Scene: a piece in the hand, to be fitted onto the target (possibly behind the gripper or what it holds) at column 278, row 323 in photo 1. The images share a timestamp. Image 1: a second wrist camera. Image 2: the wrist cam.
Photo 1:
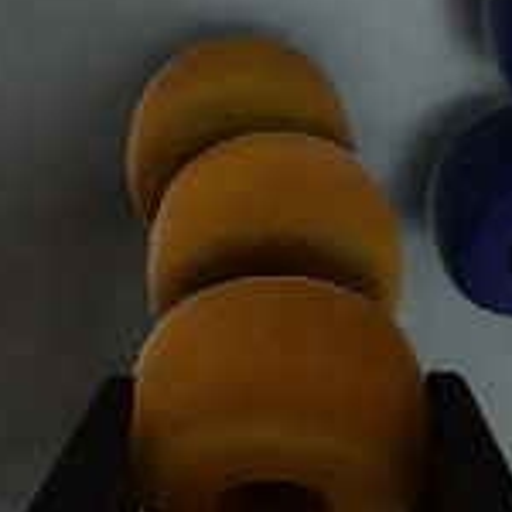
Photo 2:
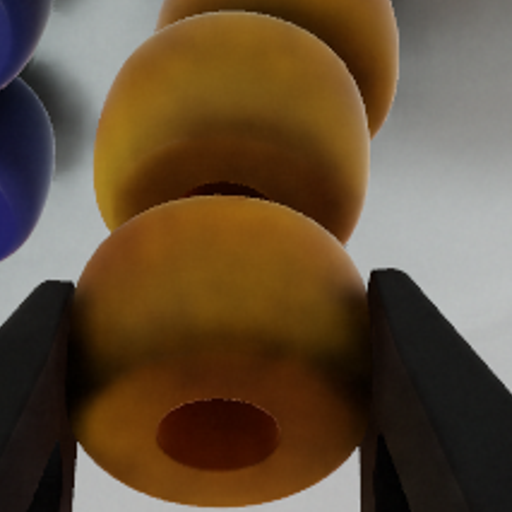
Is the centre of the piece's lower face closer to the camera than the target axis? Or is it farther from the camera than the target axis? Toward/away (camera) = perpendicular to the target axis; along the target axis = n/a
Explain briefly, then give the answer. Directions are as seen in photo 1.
Photo 1: leading end at (281, 352), target at (278, 323)
Photo 2: leading end at (221, 283), target at (225, 220)
Let g be the gap along the axis, d the offset away from photo 1's camera, and s the offset to the right in photo 1
s ≈ 0.1 mm
In photo 1 it looks 3.0 mm out along the axis: 0.73 g + 0.69 d = 3.0
In photo 2 it looks 6.1 mm out along the axis: 0.74 g - 0.67 d + 0.1 s = 6.1
Solving: g = 6.2 mm, d = -2.2 mm
So: closer
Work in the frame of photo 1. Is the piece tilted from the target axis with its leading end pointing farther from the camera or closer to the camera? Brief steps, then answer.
If it were straight, the piece would be seen about 48° from end-on
It's seen about 52° from end-on
Its back end leans 52 - 48 = 4° farther from the camera, so its leading end points closer to the camera
So: closer
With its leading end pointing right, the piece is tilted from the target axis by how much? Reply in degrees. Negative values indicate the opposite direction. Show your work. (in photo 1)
Leading end at (281, 352)
10 mm back along its center line: (277, 434)
If it were straight, that would be at (284, 430)
The difference has a component of 7.7 px left
At about 10.67 px/mm, that's 7.7 / 10.67 = 0.7 mm
Its back end leans asin(0.7 / 10) = 4° that way, so its leading end points right
So: 4
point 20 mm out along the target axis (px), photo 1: (285, 476)
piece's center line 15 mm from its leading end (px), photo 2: (219, 405)
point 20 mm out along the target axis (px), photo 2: (208, 386)
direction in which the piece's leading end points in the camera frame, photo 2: [0.06, -0.55, 0.84]
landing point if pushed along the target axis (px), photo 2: (226, 235)
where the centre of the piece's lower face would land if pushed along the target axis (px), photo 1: (279, 308)
